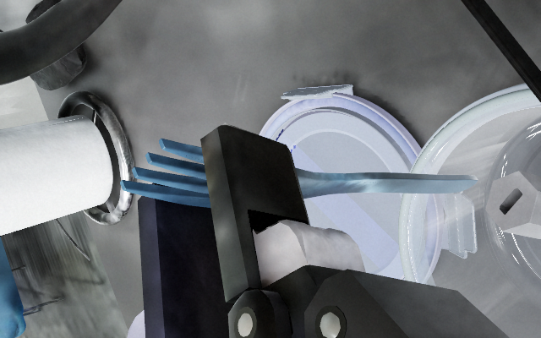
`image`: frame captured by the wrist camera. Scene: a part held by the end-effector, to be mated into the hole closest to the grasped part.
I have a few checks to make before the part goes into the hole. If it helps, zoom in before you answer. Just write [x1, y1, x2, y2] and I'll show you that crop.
[361, 110, 541, 290]
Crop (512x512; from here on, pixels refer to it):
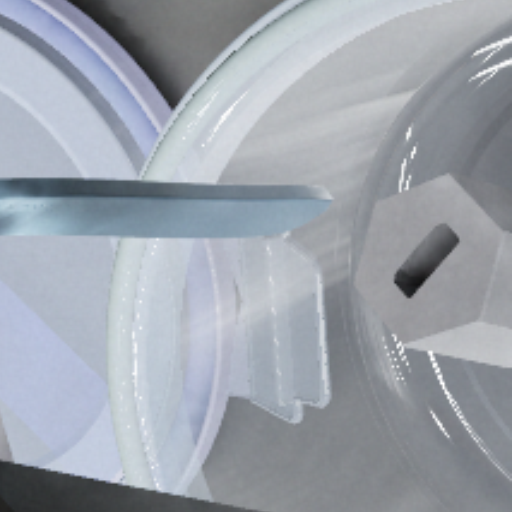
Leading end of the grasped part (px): (312, 210)
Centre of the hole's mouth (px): (425, 259)
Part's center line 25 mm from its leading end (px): (237, 207)
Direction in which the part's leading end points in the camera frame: [0.66, 0.03, 0.75]
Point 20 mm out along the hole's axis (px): (338, 238)
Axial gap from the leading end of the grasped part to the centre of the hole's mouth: 28 mm
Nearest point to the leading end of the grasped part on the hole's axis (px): (300, 229)
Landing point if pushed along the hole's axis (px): (436, 241)

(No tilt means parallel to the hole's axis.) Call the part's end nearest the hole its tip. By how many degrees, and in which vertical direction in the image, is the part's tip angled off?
5.0° up

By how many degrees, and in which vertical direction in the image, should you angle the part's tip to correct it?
5.0° down

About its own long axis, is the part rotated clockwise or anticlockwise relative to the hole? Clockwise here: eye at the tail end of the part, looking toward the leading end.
Clockwise

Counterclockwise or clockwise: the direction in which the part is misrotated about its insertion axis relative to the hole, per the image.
clockwise

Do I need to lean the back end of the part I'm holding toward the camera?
No.

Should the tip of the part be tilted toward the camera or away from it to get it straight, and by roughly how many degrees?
Toward the camera, 19.8°

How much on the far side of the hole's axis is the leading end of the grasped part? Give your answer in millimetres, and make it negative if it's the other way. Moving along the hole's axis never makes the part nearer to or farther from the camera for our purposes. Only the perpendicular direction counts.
-1

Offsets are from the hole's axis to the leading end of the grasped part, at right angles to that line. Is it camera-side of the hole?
Yes.

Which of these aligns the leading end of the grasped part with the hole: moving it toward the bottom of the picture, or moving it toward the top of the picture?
Down
